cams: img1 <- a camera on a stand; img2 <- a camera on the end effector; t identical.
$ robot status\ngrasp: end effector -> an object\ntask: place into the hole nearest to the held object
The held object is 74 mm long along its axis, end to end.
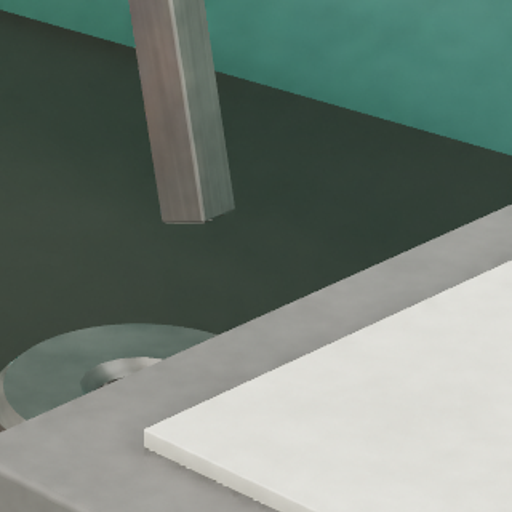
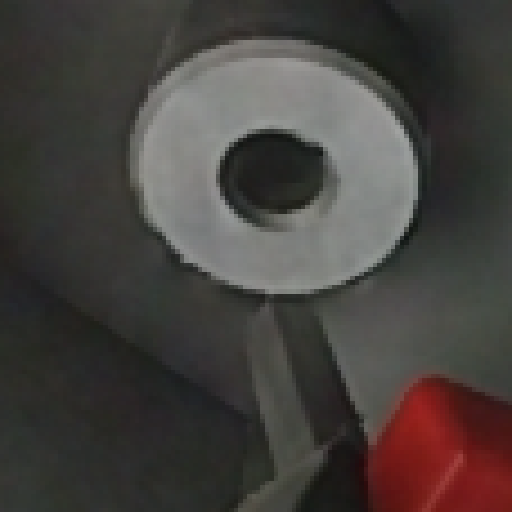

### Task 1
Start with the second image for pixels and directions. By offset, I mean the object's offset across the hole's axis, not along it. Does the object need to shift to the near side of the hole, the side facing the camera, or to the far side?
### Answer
near
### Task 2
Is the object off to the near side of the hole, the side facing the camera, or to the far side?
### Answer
far
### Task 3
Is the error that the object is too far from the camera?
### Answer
Yes
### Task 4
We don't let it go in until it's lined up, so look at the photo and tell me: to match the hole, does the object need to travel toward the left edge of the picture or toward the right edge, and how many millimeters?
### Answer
Toward the left edge, 3 mm
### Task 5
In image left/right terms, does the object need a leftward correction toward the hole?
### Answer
Yes
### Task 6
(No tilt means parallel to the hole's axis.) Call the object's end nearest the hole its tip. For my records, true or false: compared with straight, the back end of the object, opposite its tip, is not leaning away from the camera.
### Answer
True
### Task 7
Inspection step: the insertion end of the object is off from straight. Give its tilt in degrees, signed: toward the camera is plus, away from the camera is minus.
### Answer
-13°
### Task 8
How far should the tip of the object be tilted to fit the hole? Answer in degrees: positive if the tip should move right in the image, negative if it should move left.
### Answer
+10°
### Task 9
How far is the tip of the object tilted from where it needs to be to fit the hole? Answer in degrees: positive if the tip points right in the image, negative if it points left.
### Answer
-10°
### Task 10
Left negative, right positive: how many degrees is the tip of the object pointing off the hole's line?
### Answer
-10°
